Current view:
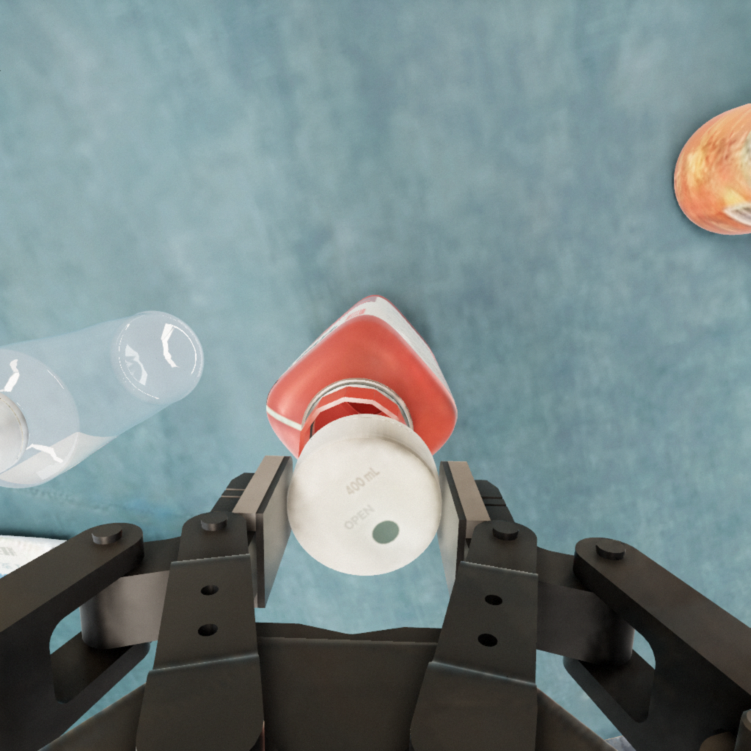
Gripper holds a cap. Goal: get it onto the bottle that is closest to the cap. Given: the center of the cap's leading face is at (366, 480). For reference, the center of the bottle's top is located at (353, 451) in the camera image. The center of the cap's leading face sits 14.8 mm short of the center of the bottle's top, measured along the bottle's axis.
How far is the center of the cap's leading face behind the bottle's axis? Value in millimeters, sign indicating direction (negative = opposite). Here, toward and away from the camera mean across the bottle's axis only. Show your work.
Leading end at (366, 480), bottle at (353, 451)
Gap along the axis ≈ 14.8 mm
Pushed straight on, it lands at (368, 461)
Its miss has a component of 8.5 px away from the viewer
Scale that way ≈ 3.06 px/mm
Offset = 8.5 / 3.06 = 2.8 mm
Final answer: 2.8

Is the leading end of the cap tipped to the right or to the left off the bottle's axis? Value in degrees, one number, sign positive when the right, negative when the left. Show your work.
Leading end at (366, 480)
10 mm back along its center line: (365, 496)
If it were straight, that would be at (364, 494)
The difference has a component of 0.6 px to the right
At about 3.72 px/mm, that's 0.6 / 3.72 = 0.2 mm
Its tail end leans asin(0.2 / 10) = 1° that way, so its leading end points to the left
Final answer: -1

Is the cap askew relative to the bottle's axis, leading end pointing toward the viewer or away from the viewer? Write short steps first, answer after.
If it were straight, the cap would be seen about 22° from end-on
It's seen about 26° from end-on
Its tail end leans 26 - 22 = 4° away from the viewer, so its leading end points toward the viewer
Final answer: Toward
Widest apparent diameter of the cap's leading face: 141 px
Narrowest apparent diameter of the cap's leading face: 129 px
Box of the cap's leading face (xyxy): [295, 413, 436, 542]
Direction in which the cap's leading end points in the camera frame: [0.02, -0.27, 0.96]
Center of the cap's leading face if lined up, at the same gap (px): (350, 468)
